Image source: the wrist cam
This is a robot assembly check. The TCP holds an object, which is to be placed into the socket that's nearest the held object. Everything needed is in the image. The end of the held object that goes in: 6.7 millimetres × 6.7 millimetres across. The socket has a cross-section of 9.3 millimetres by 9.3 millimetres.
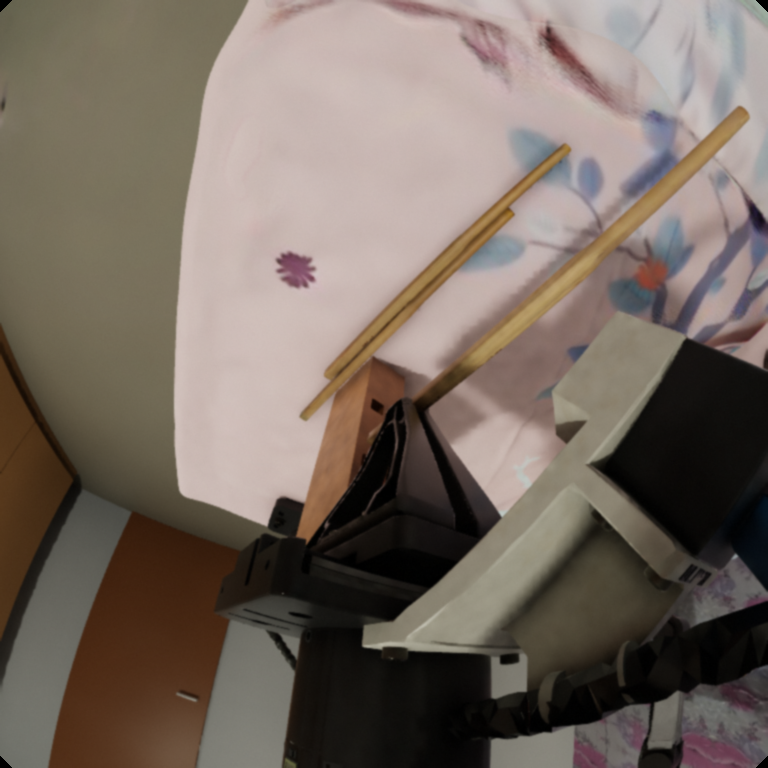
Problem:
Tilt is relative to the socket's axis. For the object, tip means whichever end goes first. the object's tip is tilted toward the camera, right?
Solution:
no

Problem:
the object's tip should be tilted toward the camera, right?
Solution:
yes

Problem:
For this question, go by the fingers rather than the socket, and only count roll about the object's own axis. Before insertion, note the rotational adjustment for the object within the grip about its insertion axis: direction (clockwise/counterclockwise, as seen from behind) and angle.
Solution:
Counterclockwise, 10.2°

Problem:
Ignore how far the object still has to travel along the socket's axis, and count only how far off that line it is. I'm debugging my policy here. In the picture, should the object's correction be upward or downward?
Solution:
Downward

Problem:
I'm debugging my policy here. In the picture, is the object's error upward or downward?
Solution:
Upward

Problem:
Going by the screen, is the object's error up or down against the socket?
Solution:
The error is up on the screen.
